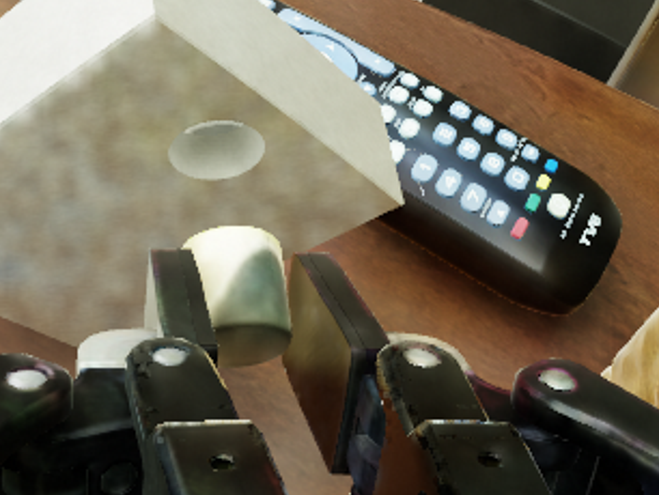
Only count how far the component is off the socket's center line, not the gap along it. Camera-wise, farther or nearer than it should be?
Nearer
